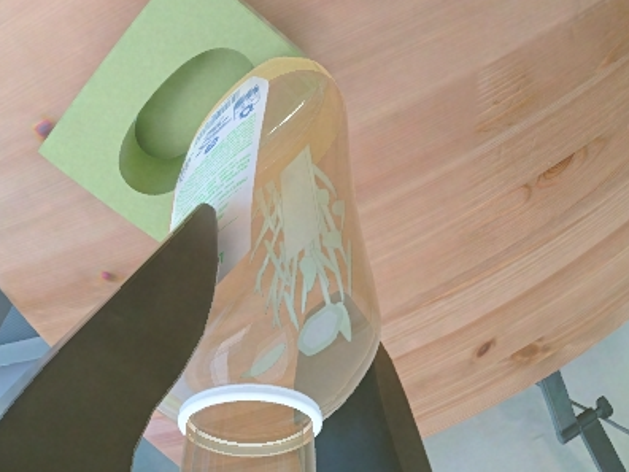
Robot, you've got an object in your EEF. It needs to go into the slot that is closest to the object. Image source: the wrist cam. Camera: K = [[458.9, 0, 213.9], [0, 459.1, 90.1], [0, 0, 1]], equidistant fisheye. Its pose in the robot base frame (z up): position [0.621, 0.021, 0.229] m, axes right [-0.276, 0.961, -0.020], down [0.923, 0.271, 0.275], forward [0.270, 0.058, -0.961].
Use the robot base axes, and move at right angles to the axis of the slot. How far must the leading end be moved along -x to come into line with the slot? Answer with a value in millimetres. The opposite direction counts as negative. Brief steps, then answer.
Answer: Move right ≈ -29.0 mm, along [-0.26, 0.97, 0.00]
Move to the far side ≈ 3.4 mm, along [0.97, 0.26, 0.00]
x: -29.0 × -0.26 + 3.4 × 0.97 = 10.8 mm
=> -10.8
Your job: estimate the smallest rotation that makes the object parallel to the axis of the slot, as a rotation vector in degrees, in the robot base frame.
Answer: [-2, -5, 0]
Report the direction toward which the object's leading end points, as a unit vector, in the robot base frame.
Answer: [-0.08, 0.03, -1.00]
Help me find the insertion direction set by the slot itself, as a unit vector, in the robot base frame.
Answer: [0.00, 0.00, -1.00]
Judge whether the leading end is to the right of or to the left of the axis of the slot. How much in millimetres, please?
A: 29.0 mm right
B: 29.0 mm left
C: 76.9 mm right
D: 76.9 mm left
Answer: A
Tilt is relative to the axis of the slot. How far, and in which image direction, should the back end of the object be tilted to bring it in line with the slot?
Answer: 3° to the right
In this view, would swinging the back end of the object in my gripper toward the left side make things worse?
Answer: Yes
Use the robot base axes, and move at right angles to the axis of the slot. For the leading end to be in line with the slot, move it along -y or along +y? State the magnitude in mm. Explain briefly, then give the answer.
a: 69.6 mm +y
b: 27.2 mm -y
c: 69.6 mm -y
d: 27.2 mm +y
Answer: Move right ≈ -29.0 mm, along [-0.26, 0.97, 0.00]
Move to the far side ≈ 3.4 mm, along [0.97, 0.26, 0.00]
y: -29.0 × 0.97 + 3.4 × 0.26 = -27.2 mm
=> b
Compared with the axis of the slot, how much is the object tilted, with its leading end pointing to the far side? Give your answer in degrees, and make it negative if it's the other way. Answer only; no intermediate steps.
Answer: -4
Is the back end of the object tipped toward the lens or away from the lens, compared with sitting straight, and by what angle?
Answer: Away from the lens, 4°
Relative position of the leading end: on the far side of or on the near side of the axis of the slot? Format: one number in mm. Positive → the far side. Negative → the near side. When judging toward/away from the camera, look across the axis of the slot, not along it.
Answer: -3.4
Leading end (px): [255, 125]
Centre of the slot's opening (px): [185, 126]
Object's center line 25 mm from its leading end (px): [255, 153]
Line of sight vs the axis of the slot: 21°
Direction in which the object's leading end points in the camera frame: [0.07, -0.34, 0.94]
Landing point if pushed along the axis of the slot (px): [254, 120]
